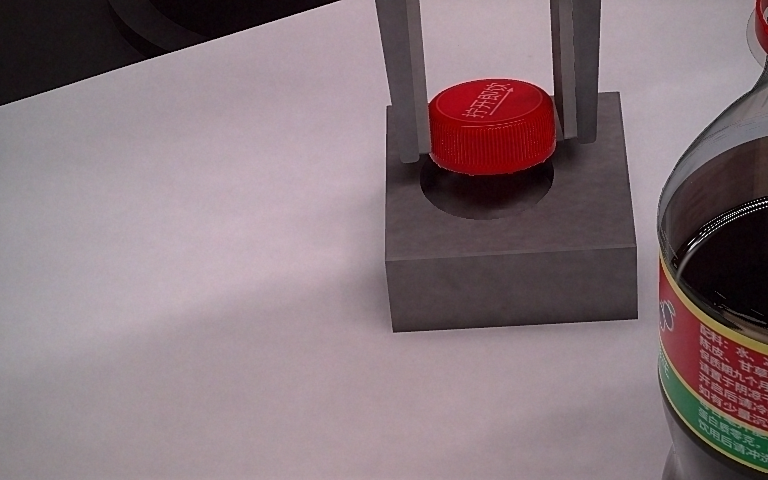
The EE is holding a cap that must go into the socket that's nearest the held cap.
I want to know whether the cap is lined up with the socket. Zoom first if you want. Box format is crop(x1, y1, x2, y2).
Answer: crop(330, 0, 610, 280)
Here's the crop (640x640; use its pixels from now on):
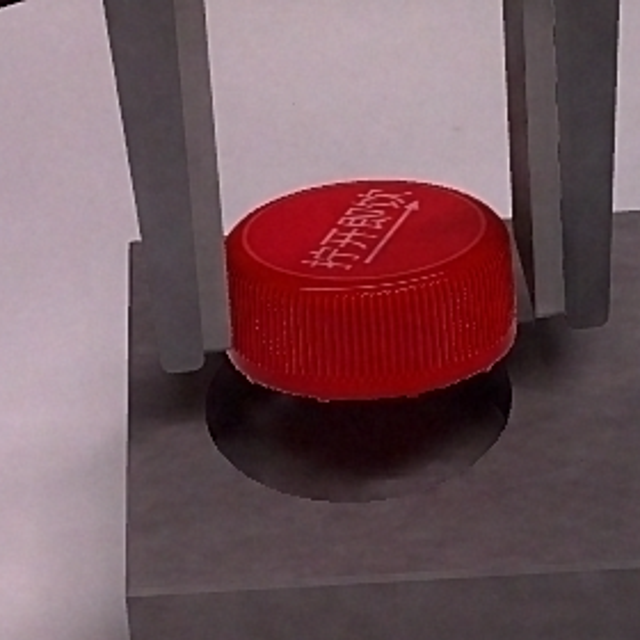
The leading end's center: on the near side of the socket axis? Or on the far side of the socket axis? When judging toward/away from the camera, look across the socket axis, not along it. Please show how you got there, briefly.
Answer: Leading end at [371, 341], socket at [358, 401]
Gap along the axis ≈ 5.4 mm
Pushed straight in, it lands at [373, 382]
Its miss has a component of 17.7 px to the far side
Scale that way ≈ 6.23 px/mm
Offset = 17.7 / 6.23 = 2.8 mm
Answer: far side
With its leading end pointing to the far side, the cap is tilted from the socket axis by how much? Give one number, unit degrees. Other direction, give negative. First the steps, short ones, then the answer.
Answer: Leading end at [371, 341]
10 mm back along its center line: [365, 252]
If it were straight, that would be at [366, 265]
The difference has a component of 15.8 px to the far side
At about 6.14 px/mm, that's 15.8 / 6.14 = 2.6 mm
Its rear end leans asin(2.6 / 10) = 15° that way, so its leading end points to the near side
Answer: -15
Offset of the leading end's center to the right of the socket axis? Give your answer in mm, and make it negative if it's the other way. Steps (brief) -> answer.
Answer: Leading end at [371, 341], socket at [358, 401]
Gap along the axis ≈ 5.4 mm
Pushed straight in, it lands at [373, 382]
Its miss has a component of 16.9 px right
Scale that way ≈ 9.7 px/mm
Offset = 16.9 / 9.7 = 1.7 mm
Answer: 1.7
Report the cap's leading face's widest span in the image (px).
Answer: 290 px
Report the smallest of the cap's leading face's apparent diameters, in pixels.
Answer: 121 px
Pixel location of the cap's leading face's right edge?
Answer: [516, 331]
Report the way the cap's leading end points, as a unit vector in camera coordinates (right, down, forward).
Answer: [0.08, 0.89, 0.45]
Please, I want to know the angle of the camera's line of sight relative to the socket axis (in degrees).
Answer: 50°
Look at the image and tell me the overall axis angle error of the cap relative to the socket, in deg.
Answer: 15°
